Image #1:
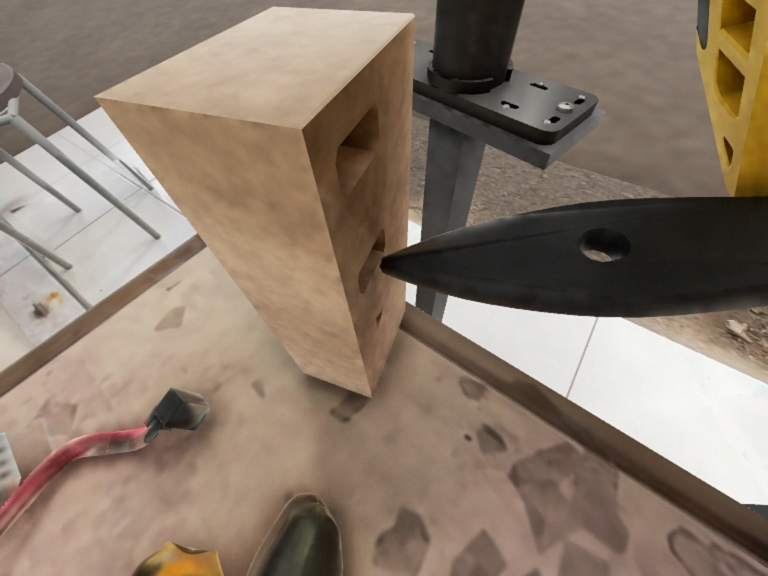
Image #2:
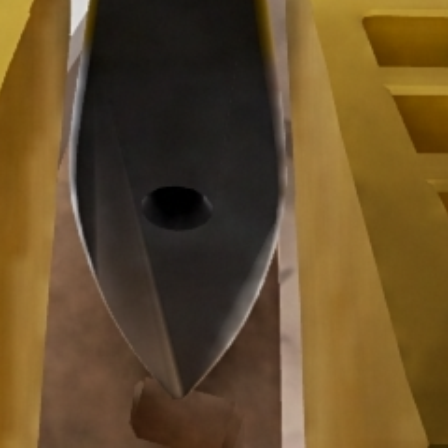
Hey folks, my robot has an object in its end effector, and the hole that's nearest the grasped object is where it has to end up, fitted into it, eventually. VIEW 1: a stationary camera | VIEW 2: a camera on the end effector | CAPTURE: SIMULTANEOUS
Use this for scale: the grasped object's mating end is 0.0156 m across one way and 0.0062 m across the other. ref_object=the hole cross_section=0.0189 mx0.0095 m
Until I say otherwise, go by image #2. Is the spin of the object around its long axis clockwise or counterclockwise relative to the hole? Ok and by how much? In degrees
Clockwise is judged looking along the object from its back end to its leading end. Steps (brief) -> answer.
Across its leading end, its midline runs from (165, 383) to (190, 384)
Matched to the hole, that would run from (166, 381) to (190, 385)
So it's rolled about 4° counterclockwise
So: counterclockwise, 4 degrees
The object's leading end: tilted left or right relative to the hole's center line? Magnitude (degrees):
right, 8 degrees
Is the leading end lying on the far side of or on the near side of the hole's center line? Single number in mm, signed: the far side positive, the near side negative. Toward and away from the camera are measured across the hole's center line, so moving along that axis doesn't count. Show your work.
Image #2: leading end at (178, 383), hole at (188, 419)
Image #1: leading end at (381, 265), hole at (372, 261)
Let g be the gap along the axis, d the offset away from image #2's camera, and s the offset to the right in image #2
s ≈ -3.2 mm
In image #2 it looks 3.6 mm out along the axis: 0.59 g + 0.81 d + 0.01 s = 3.6
In image #1 it looks 2.7 mm out along the axis: 0.96 g + 0.19 d - 0.22 s = 2.7
Solving: g = 1.4 mm, d = 3.5 mm
So: 3.5
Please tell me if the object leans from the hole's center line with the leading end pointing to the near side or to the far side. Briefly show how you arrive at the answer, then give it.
Leading end at (178, 383)
50 mm back along its center line: (178, 192)
If it were straight, that would be at (249, 142)
The difference has a component of 61.8 px to the near side
At about 5.04 px/mm, that's 61.8 / 5.04 = 12.3 mm
Its back end leans asin(12.3 / 50) = 14° that way, so its leading end points to the far side
So: far side
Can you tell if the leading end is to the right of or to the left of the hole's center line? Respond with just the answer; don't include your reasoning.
left
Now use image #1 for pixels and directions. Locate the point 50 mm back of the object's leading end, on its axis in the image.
(586, 256)
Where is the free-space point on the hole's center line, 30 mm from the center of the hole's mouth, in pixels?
(486, 290)
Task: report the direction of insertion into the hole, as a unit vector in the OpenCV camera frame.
[-0.94, -0.26, 0.23]
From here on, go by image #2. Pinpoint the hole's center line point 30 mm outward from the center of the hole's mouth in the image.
(230, 278)
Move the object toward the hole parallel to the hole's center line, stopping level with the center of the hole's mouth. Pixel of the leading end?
(176, 390)
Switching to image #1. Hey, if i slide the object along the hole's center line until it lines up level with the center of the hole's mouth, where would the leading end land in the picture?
(376, 264)
